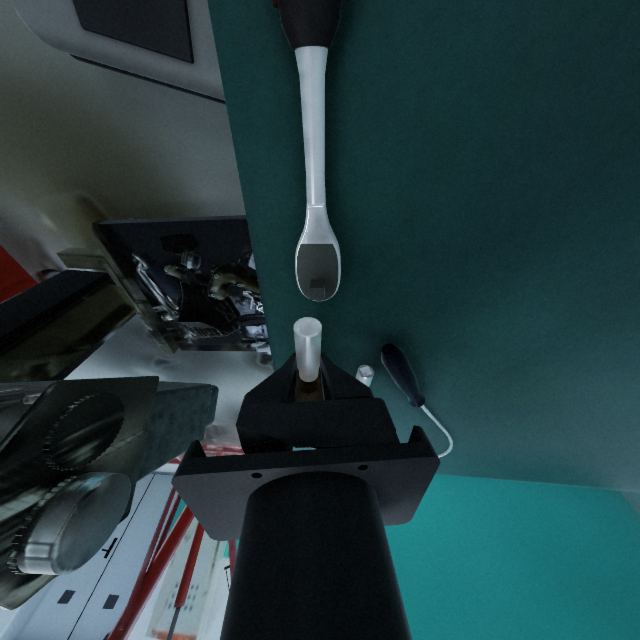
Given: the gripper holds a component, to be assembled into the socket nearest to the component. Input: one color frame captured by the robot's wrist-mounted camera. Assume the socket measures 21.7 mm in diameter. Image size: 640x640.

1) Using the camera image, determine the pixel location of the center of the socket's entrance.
(308, 382)
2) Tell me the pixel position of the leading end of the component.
(308, 373)
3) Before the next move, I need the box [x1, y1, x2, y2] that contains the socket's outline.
[296, 372, 320, 393]
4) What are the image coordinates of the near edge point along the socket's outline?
(308, 393)
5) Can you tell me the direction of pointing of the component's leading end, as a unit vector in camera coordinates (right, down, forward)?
[-0.03, 0.71, 0.70]
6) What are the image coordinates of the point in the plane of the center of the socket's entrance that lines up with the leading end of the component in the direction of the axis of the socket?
(308, 374)
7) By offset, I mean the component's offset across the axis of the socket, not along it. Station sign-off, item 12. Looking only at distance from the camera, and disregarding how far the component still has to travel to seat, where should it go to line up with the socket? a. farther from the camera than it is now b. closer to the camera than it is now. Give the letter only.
b
